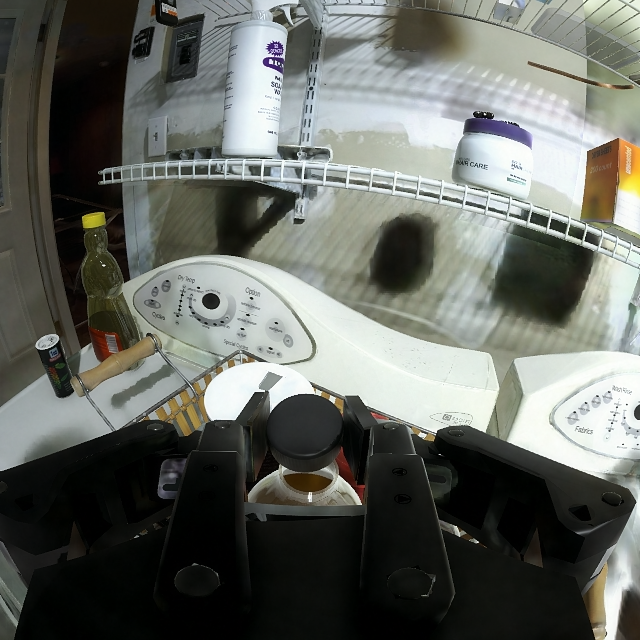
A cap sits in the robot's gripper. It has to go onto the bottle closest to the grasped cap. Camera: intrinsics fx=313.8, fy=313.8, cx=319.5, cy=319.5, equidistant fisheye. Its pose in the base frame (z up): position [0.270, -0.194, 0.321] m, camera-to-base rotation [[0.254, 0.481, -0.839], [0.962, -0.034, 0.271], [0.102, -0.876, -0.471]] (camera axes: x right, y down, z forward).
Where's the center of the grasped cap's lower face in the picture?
(305, 439)
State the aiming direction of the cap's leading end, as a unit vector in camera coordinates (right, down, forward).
[-0.03, 0.77, 0.64]
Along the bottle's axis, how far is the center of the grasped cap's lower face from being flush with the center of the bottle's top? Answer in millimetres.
15.4 mm
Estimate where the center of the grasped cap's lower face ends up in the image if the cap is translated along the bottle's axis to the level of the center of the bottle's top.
(303, 461)
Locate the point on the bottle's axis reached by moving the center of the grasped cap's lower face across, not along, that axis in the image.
(311, 448)
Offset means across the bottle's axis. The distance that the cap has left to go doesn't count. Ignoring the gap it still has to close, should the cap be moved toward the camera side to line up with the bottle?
Yes
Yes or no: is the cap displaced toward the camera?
No
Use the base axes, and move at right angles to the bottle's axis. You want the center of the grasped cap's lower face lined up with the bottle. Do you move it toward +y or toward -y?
+y
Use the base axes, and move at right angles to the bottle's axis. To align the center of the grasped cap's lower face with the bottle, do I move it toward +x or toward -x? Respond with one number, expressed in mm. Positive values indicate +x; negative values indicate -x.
4.6
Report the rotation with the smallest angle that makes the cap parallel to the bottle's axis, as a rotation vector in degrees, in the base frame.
[-7, -10, 0]
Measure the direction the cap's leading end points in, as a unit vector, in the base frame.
[-0.17, 0.12, -0.98]
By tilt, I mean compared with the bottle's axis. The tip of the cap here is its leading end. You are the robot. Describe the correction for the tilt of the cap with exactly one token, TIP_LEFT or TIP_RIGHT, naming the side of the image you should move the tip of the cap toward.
TIP_LEFT
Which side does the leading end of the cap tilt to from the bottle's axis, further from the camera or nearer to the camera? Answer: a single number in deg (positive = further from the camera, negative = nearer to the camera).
12
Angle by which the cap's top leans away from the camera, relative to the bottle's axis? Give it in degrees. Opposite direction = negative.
-12
